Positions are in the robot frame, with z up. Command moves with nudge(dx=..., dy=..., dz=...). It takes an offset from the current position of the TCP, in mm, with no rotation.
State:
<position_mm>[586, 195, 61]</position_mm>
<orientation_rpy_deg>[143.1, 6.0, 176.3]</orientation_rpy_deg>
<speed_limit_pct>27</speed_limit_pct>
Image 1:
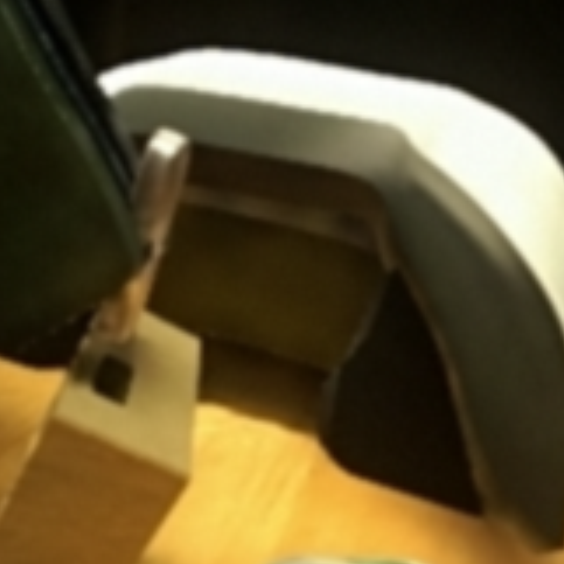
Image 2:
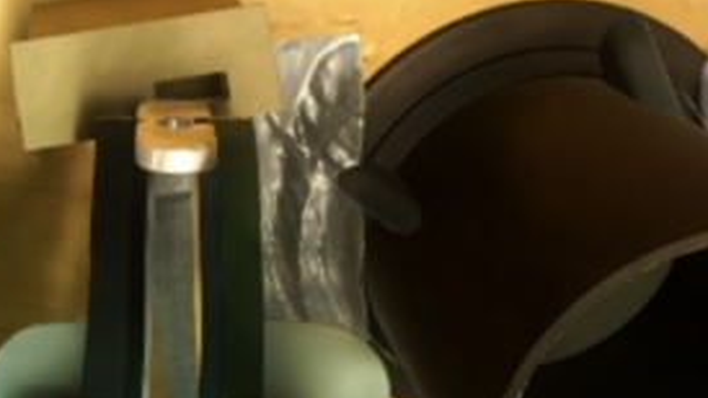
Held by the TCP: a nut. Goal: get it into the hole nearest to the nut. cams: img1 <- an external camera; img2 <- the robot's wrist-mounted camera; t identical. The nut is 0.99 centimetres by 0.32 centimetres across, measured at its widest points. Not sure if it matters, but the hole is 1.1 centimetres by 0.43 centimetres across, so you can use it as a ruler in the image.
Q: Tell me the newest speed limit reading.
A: 27%

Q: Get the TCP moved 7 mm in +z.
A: nudge(dx=0, dy=0, dz=7)
